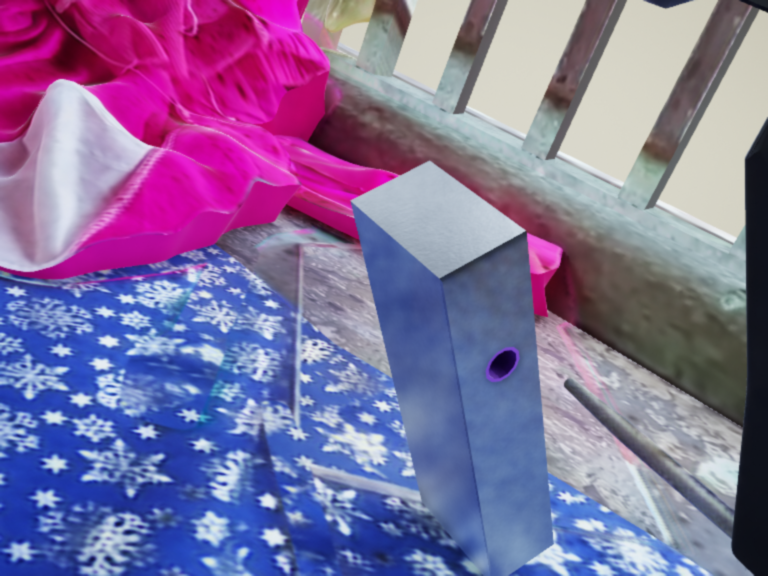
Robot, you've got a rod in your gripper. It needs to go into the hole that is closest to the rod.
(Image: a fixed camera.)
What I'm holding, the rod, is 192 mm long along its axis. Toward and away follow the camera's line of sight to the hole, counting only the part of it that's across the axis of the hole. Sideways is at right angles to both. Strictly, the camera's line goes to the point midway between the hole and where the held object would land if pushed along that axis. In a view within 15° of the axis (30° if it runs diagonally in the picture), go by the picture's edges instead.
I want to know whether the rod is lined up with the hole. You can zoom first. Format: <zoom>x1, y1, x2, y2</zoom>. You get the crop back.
<zoom>420, 240, 660, 480</zoom>
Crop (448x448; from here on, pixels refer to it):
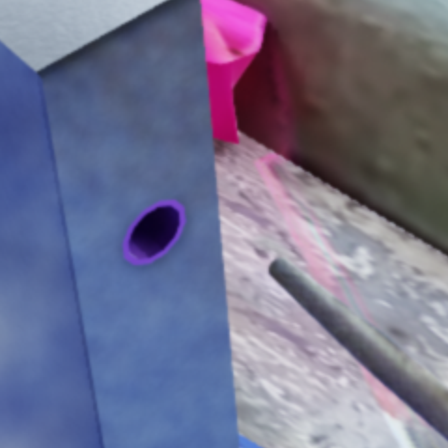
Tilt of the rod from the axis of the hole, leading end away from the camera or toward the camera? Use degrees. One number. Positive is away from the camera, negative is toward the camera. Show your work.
If it were straight, the rod would be seen about 58° from end-on
It's seen about 58° from end-on
Its rear end leans 58 - 58 = 0°
Final answer: 0
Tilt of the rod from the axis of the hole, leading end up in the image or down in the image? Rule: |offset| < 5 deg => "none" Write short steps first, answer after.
Leading end at [273, 262]
20 mm back along its center line: [389, 363]
If it were straight, that would be at [388, 362]
The difference has a component of 0.1 px down in the image
At about 8.84 px/mm, that's 0.1 / 8.84 = 0.0 mm
Its rear end leans asin(0.0 / 20) = 0° that way
Final answer: none
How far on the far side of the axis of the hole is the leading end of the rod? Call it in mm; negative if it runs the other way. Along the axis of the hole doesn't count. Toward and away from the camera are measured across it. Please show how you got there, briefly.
Leading end at [273, 262], hole at [154, 232]
Gap along the axis ≈ 14.4 mm
Pushed straight in, it lands at [198, 198]
Its miss has a component of 10.4 px away from the camera
Scale that way ≈ 4.64 px/mm
Offset = 10.4 / 4.64 = 2.2 mm
Final answer: 2.2
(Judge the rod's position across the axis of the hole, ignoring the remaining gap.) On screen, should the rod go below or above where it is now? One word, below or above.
below
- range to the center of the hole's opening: 22.4 cm
